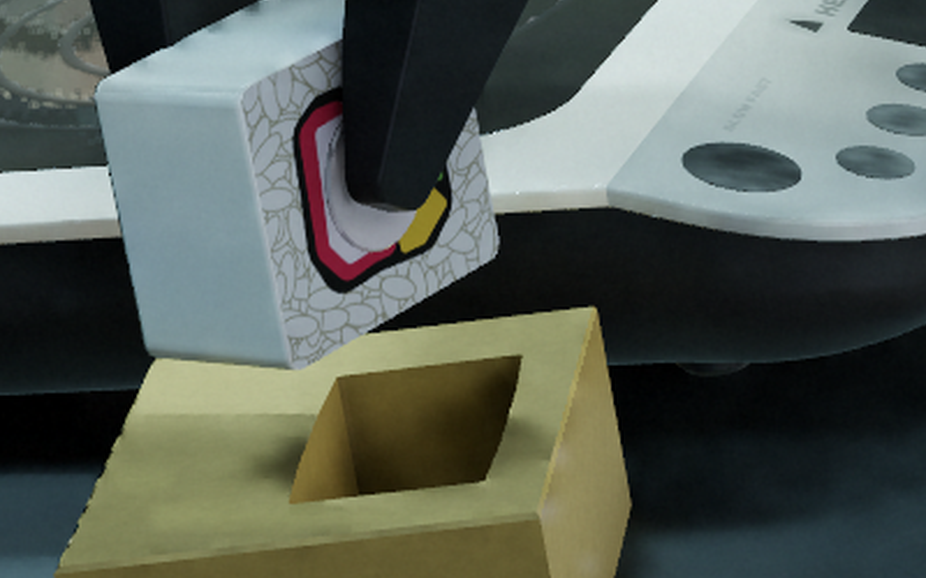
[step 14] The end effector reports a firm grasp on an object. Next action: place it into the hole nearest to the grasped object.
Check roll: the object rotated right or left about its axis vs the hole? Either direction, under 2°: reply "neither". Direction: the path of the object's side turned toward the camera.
Left

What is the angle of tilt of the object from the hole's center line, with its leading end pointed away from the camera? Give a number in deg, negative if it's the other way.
-1

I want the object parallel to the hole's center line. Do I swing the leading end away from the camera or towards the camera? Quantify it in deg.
Away, 1°

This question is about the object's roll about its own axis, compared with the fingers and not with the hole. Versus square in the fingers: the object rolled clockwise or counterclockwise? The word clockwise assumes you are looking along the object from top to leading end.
Clockwise

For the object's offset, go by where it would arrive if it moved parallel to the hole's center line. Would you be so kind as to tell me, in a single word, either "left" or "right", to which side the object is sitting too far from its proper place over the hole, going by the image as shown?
left

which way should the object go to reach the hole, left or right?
right

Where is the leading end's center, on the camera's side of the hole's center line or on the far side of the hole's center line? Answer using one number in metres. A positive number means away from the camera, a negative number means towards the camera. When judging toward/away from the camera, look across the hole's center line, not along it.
+0.0004
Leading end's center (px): (326, 308)
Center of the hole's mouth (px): (408, 427)
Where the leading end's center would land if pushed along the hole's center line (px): (351, 437)
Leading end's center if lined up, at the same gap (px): (384, 299)
